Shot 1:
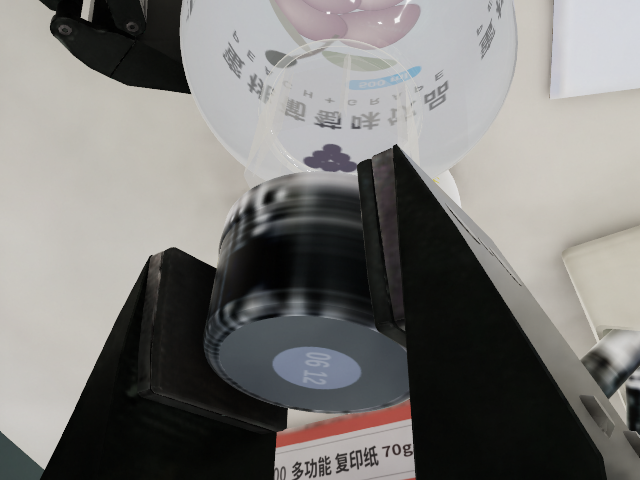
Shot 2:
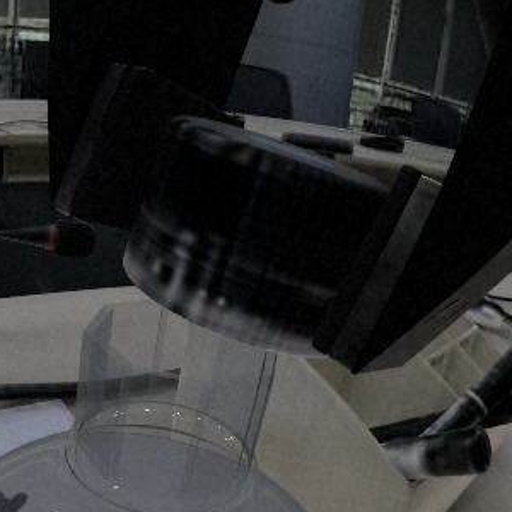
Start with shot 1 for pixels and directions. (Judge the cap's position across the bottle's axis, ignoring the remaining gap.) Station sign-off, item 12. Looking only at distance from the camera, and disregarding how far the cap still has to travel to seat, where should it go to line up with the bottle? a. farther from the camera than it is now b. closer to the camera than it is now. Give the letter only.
b
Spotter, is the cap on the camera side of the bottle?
No
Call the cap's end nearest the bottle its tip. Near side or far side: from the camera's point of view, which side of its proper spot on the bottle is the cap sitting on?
Far side
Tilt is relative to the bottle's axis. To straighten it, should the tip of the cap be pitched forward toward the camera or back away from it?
The tip should be pitched back away from the camera.
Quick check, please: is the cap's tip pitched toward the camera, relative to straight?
Yes
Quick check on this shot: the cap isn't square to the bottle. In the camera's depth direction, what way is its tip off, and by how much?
Toward the camera, 8°
